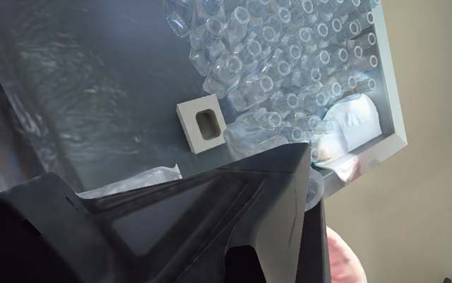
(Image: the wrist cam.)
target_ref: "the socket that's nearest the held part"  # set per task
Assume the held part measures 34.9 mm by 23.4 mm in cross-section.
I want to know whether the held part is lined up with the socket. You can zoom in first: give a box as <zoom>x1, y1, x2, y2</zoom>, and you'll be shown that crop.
<zoom>170, 80, 290, 200</zoom>
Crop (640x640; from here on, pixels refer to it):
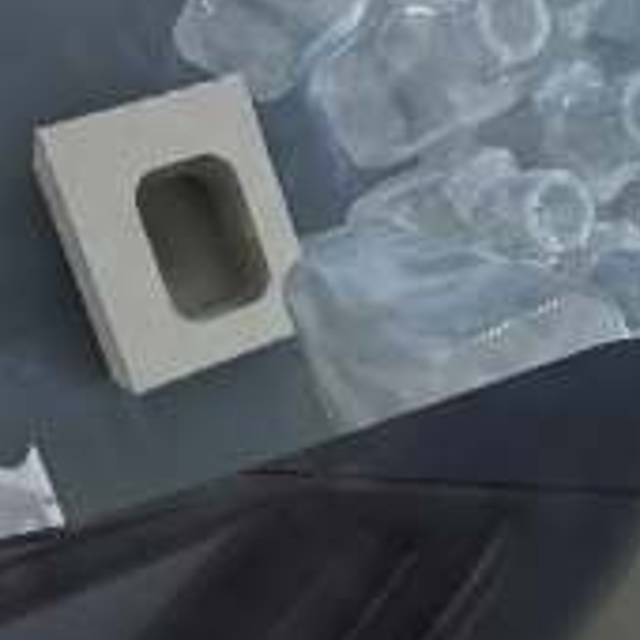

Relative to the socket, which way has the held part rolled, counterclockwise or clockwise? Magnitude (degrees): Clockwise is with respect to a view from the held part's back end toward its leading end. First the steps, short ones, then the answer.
Across its leading end, its midline runs from (307, 362) to (430, 306)
Matched to the socket, that would run from (305, 356) to (431, 312)
So it's rolled about 5° counterclockwise
Final answer: counterclockwise, 5 deg

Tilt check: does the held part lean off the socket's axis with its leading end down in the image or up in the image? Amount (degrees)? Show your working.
Leading end at (369, 334)
30 mm back along its center line: (439, 386)
If it were straight, that would be at (462, 340)
The difference has a component of 46.1 px down in the image
At about 7.73 px/mm, that's 46.1 / 7.73 = 6.0 mm
Its back end leans asin(6.0 / 30) = 12° that way, so its leading end points up in the image
Final answer: up, 12 deg

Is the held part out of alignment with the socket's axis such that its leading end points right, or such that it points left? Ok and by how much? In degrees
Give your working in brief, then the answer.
Leading end at (369, 334)
30 mm back along its center line: (439, 386)
If it were straight, that would be at (462, 340)
The difference has a component of 20.3 px left
At about 6.89 px/mm, that's 20.3 / 6.89 = 2.9 mm
Its back end leans asin(2.9 / 30) = 6° that way, so its leading end points right
Final answer: right, 6 deg

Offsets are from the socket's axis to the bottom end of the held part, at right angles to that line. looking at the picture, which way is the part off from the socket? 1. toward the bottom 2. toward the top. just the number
1

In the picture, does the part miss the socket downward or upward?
It misses downward in the picture.

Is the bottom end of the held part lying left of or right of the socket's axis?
right

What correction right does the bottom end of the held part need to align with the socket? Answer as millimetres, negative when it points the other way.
-14.8

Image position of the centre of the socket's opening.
(204, 238)

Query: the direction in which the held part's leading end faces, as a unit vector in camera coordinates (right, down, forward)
[-0.21, -0.22, 0.95]

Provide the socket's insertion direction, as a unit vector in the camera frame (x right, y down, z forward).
[-0.32, -0.02, 0.95]

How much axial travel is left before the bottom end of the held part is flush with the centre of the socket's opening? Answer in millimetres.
Can't tell exactly from nearly end-on: roughly 55 to 75 mm. A side view would settle it.

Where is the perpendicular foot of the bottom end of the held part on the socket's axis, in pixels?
(283, 205)

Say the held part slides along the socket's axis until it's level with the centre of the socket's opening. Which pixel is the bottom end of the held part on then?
(267, 327)
